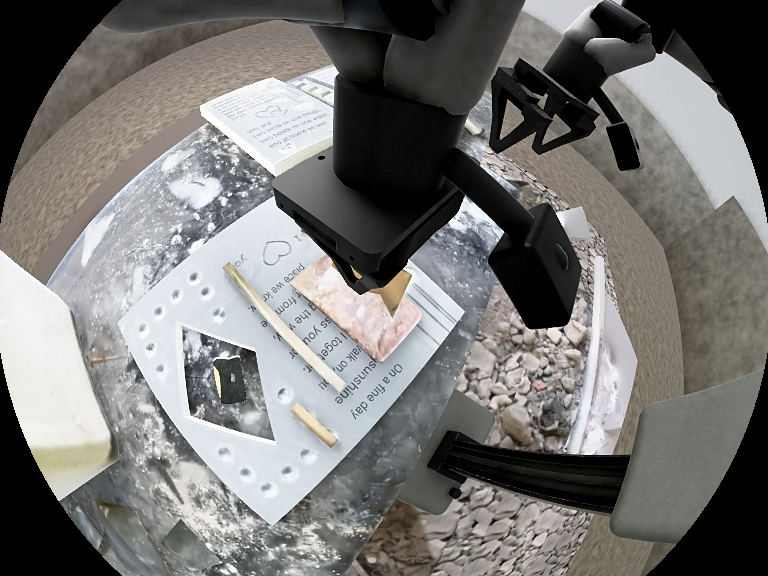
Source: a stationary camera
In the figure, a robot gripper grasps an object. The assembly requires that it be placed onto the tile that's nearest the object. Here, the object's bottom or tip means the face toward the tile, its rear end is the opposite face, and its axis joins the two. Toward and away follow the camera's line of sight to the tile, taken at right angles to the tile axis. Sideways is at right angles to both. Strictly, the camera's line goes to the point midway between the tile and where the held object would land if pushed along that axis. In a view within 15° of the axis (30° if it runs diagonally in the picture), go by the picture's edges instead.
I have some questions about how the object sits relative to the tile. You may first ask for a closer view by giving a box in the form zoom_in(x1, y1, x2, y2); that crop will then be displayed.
zoom_in(240, 200, 480, 440)
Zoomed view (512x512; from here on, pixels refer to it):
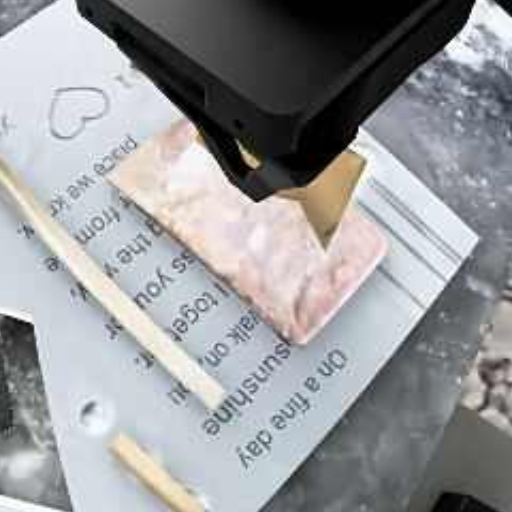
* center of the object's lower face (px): [288, 153]
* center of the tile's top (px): [251, 209]
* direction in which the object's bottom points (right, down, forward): [-0.16, 0.48, 0.86]
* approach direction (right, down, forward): [-0.25, 0.40, 0.88]
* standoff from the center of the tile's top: 39 mm
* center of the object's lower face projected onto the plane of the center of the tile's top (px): [268, 194]

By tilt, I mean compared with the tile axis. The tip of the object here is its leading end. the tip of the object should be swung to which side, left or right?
left

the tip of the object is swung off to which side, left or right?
right

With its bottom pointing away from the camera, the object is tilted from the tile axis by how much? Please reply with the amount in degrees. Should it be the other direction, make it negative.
-3

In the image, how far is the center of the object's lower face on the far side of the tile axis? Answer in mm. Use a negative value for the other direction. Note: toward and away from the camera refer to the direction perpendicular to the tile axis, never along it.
10

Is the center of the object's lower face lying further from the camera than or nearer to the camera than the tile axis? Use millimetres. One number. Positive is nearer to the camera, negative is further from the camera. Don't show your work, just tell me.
-10

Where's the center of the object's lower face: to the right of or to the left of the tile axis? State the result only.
right

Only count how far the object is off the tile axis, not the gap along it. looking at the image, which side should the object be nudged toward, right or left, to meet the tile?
left
